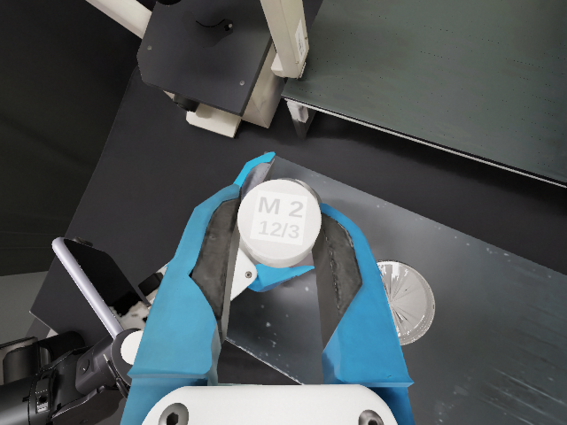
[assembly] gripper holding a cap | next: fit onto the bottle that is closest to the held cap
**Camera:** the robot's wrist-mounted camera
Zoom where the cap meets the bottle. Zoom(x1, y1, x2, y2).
zoom(190, 140, 380, 330)
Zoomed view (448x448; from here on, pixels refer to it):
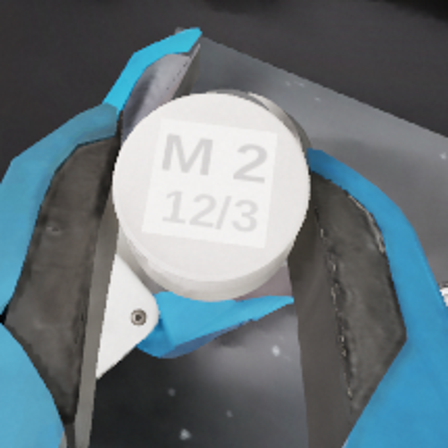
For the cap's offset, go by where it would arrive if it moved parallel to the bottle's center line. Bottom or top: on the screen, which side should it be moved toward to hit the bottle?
top
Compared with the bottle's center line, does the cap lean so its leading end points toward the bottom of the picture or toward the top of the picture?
Down
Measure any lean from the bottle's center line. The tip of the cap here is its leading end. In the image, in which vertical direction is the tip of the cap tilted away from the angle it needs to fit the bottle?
Down
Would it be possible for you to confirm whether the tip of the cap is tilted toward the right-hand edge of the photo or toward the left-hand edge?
It is tilted toward the left-hand edge.
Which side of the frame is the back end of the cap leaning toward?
Right
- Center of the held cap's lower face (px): (211, 214)
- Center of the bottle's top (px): (222, 146)
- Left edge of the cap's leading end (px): (125, 210)
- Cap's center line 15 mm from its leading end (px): (211, 197)
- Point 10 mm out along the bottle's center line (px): (216, 142)
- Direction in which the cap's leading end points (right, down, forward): [-0.02, 0.31, 0.95]
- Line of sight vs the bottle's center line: 12 deg
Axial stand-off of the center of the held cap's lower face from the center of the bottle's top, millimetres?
Unclear when looking along the axis: roughly 20 to 39 mm. A look from the side would help.
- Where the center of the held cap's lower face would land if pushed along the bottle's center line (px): (231, 216)
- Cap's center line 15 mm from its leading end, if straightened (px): (198, 212)
